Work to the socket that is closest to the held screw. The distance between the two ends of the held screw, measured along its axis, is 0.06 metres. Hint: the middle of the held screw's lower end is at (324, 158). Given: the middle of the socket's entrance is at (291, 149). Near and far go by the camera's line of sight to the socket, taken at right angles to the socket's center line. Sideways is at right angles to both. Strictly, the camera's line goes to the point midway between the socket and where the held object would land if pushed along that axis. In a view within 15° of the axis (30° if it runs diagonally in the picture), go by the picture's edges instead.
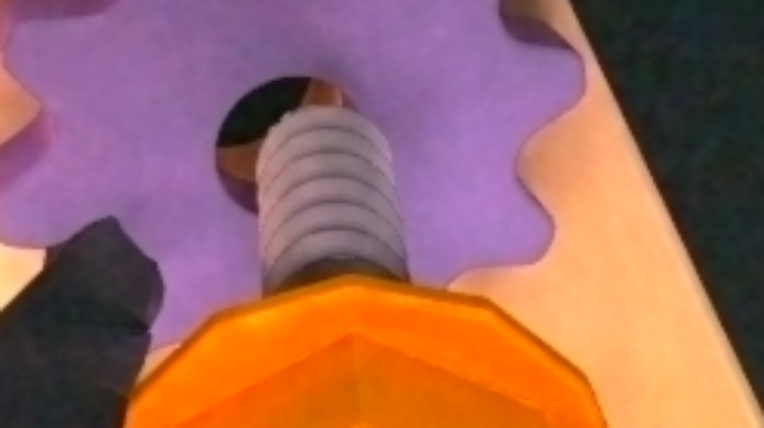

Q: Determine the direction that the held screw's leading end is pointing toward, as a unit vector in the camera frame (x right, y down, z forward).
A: [0.03, -0.54, 0.84]

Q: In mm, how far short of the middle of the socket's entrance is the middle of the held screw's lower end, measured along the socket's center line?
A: 4 mm

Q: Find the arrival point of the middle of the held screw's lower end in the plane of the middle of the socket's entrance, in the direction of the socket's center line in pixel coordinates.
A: (312, 139)

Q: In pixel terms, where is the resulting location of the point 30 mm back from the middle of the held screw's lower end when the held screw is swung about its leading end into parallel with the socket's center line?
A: (420, 313)
